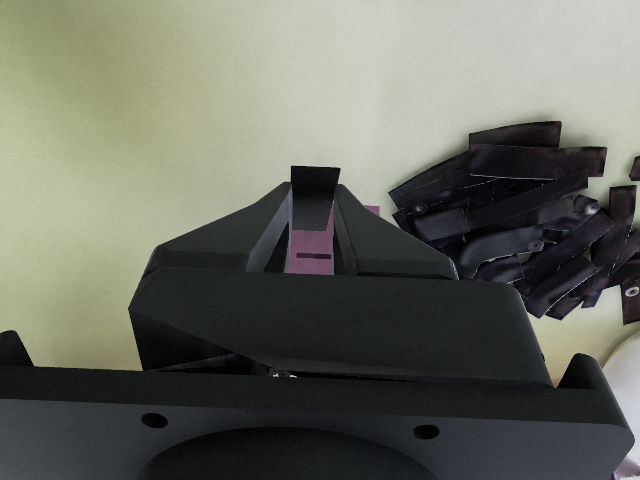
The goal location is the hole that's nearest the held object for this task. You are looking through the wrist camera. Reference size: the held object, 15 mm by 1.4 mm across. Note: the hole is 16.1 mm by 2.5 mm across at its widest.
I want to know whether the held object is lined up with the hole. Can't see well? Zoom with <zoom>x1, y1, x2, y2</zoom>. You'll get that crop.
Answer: <zoom>220, 100, 410, 290</zoom>
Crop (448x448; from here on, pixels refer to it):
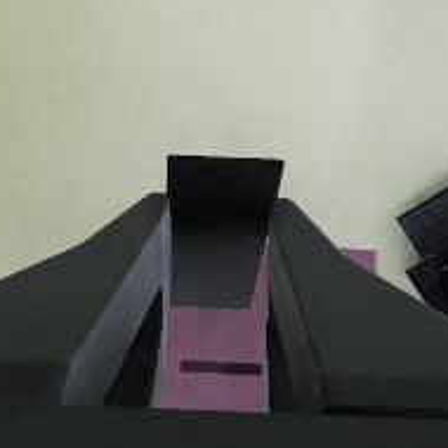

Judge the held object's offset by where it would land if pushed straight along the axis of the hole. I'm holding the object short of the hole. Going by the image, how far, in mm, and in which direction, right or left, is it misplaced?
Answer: 3.5 mm, left

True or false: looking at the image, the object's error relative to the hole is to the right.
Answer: False

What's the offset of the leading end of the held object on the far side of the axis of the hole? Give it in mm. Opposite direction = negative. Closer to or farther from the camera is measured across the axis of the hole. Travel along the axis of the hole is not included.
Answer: -1.8

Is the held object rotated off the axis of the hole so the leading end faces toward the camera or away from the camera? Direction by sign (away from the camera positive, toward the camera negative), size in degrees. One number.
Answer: 8

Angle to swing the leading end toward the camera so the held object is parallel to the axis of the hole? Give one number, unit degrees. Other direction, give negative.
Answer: 8
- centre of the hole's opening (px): (221, 367)
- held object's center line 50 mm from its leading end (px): (222, 186)
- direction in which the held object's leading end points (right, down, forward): [-0.06, 0.30, 0.95]
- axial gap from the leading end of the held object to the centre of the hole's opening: 30.2 mm
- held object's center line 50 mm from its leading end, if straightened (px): (221, 140)
